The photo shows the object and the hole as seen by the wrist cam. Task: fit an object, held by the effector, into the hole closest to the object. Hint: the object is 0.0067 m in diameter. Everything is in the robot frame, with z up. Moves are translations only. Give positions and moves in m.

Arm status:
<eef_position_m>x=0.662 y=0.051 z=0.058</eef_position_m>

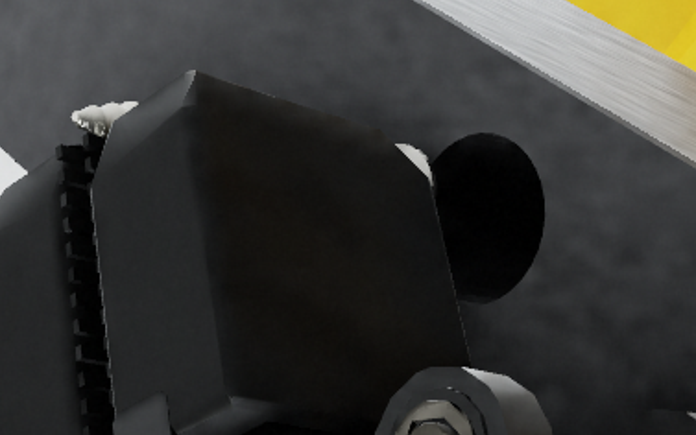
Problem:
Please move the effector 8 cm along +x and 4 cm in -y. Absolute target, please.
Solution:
x=0.742 y=0.011 z=0.058
